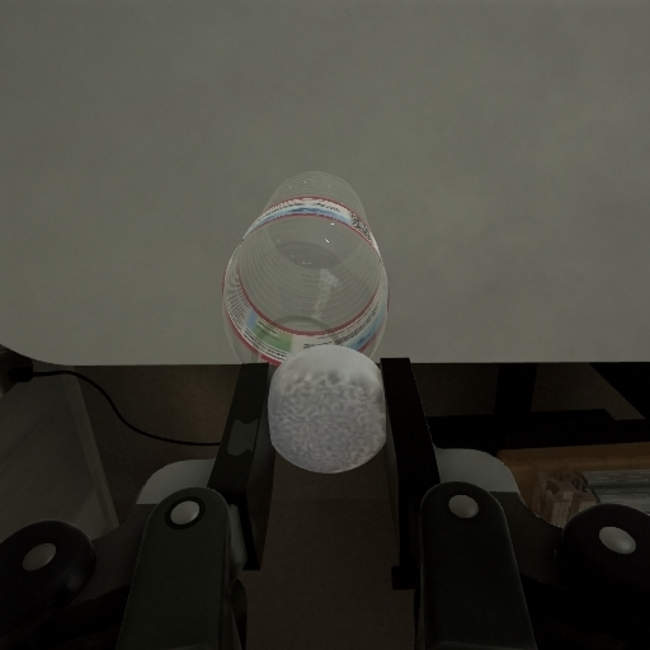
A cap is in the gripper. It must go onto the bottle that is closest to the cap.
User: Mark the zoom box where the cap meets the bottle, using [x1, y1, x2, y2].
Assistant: [280, 220, 570, 510]
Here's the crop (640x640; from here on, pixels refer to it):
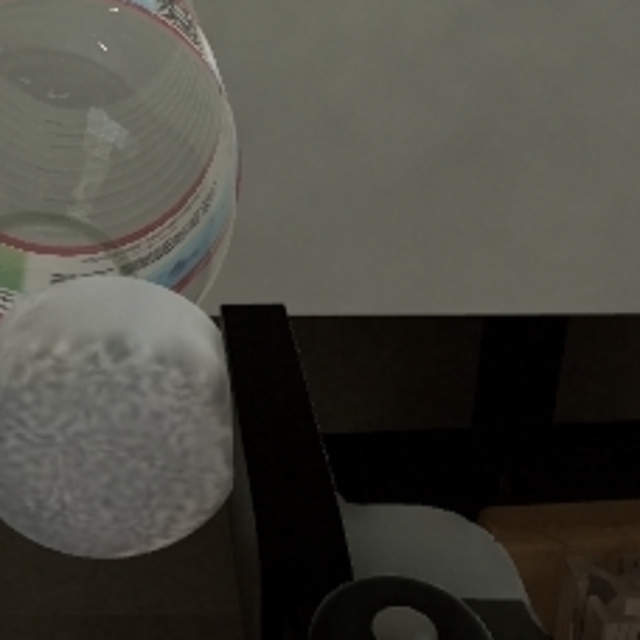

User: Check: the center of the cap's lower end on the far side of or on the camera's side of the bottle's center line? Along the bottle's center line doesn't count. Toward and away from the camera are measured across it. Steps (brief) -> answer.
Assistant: Leading end at (105, 389), bottle at (33, 347)
Gap along the axis ≈ 16.8 mm
Pushed straight on, it lands at (106, 312)
Its miss has a component of 39.8 px towards the camera
Scale that way ≈ 6.97 px/mm
Offset = 39.8 / 6.97 = 5.7 mm
Answer: Camera's side

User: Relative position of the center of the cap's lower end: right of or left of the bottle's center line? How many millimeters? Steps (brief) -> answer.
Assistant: Leading end at (105, 389), bottle at (33, 347)
Gap along the axis ≈ 16.8 mm
Pushed straight on, it lands at (106, 312)
Its miss has a component of 69.9 px right
Scale that way ≈ 8.11 px/mm
Offset = 69.9 / 8.11 = 8.6 mm
Answer: Right, 8.6 mm

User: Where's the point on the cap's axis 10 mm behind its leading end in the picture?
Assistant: (104, 445)
